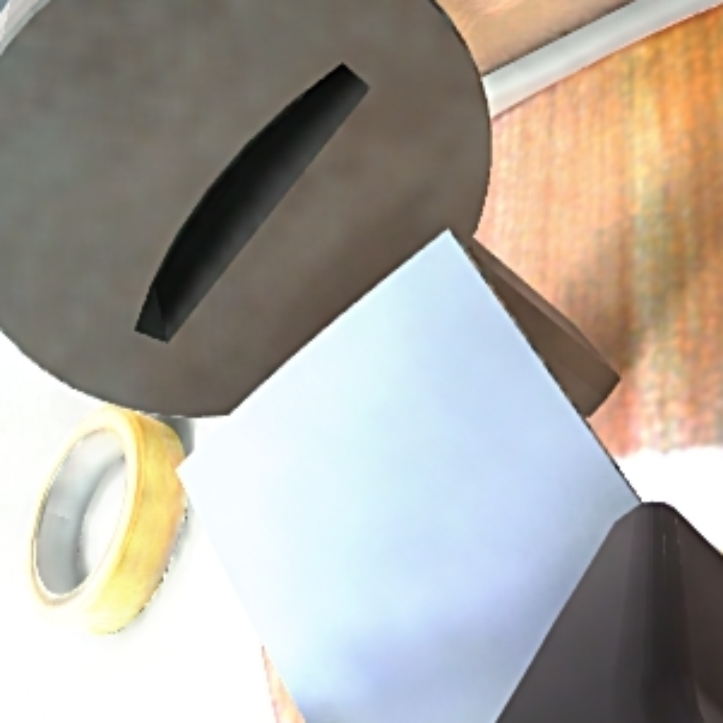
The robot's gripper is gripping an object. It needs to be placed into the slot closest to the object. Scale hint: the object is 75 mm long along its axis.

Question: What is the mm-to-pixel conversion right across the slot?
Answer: 9.2

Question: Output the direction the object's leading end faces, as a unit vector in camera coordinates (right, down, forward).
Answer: [-0.49, -0.71, 0.51]

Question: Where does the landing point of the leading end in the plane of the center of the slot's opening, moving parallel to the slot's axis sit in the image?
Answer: (236, 210)

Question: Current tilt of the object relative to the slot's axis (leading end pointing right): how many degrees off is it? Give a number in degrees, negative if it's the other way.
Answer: -6

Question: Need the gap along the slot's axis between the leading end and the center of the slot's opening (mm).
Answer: 26.9

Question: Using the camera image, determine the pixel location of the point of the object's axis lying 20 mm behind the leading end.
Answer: (421, 569)

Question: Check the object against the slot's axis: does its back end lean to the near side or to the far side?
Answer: Far side

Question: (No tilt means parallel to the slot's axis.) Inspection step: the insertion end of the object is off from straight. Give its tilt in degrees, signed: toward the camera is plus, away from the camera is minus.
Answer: 26°

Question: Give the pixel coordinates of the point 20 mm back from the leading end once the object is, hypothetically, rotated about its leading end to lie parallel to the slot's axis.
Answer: (378, 539)

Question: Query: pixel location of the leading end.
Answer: (299, 362)

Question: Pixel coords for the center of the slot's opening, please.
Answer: (236, 205)
